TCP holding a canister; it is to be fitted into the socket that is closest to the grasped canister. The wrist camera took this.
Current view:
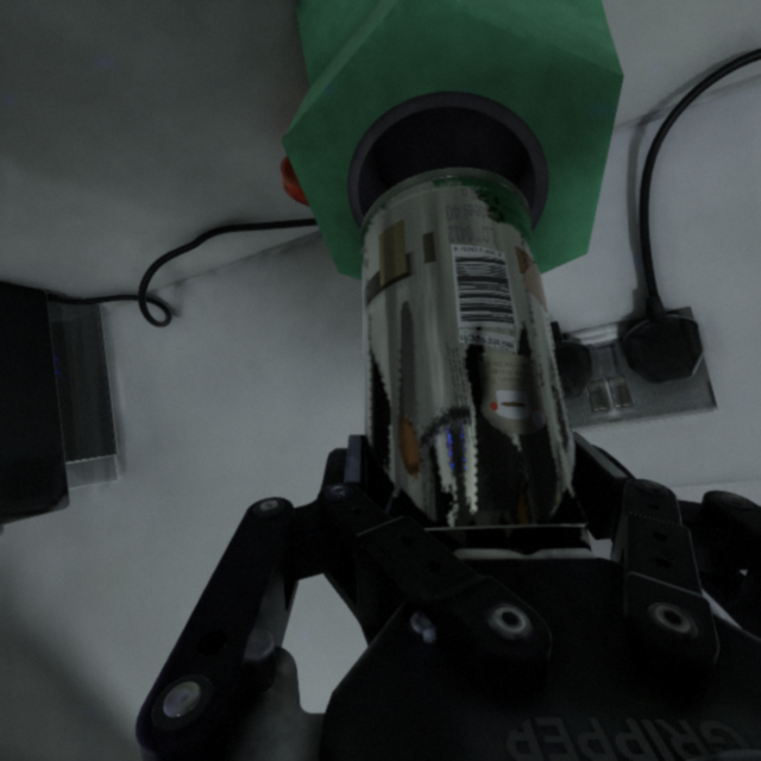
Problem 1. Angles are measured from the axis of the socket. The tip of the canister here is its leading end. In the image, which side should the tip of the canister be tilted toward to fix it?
Right
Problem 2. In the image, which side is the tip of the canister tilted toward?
Left
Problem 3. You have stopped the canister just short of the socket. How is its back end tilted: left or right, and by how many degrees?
Right, 11°
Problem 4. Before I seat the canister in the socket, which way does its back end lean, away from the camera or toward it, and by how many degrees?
Away from the camera, by 10 degrees.
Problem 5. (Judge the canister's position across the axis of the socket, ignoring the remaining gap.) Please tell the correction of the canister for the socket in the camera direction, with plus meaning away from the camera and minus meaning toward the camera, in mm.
-7.5 mm
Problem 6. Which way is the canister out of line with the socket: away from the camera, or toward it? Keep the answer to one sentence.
It is out of line away from the camera.
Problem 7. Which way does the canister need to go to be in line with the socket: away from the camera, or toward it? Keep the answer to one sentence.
It needs to go toward the camera.
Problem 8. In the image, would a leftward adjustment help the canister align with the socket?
Yes
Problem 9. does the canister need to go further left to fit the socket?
yes
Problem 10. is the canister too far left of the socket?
no
